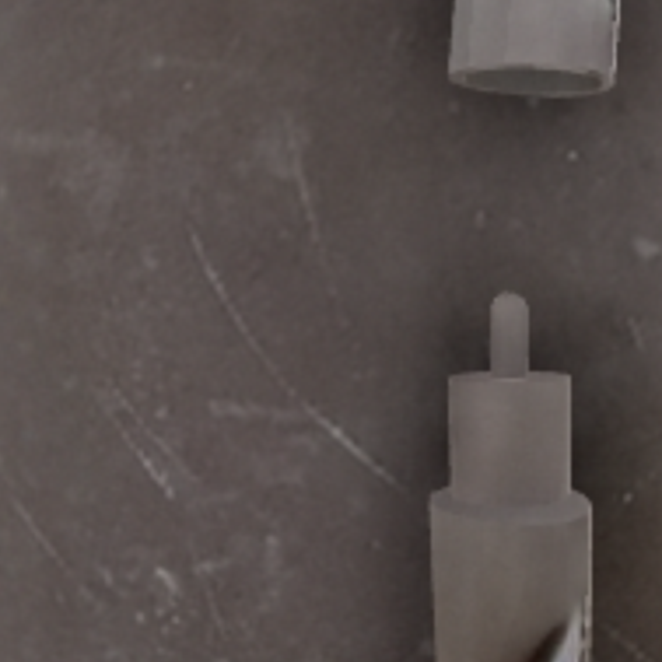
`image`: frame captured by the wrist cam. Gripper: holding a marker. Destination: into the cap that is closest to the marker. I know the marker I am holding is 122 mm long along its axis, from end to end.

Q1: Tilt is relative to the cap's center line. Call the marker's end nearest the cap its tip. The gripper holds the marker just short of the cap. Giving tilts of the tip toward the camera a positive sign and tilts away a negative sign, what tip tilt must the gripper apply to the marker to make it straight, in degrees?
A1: +4°
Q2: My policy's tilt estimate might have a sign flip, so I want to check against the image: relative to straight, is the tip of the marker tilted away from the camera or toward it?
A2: The tip is tilted away from the camera.
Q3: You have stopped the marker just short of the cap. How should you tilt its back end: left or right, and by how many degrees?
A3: Left, 5°
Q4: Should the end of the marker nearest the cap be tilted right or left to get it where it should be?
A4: right
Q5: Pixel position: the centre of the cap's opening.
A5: [531, 80]
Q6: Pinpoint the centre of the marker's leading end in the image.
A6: [508, 292]
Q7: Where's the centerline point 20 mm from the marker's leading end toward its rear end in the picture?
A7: [511, 510]
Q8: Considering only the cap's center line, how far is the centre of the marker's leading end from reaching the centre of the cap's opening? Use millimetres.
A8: 19.8 mm
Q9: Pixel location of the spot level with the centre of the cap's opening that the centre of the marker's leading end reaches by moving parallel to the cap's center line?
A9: [527, 74]
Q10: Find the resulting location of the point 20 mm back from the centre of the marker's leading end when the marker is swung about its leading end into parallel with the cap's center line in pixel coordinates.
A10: [491, 505]
